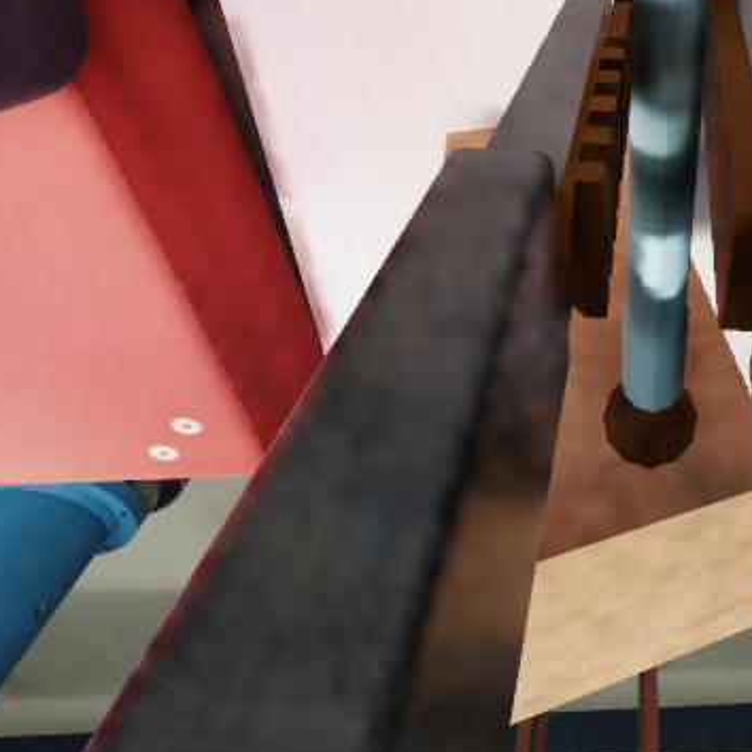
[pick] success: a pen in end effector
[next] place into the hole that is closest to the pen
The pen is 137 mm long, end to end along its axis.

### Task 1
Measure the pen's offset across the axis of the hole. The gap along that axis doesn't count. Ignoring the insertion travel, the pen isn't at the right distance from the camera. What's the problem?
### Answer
It's too far from the camera.

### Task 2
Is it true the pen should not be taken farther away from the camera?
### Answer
Yes

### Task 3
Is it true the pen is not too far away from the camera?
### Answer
No
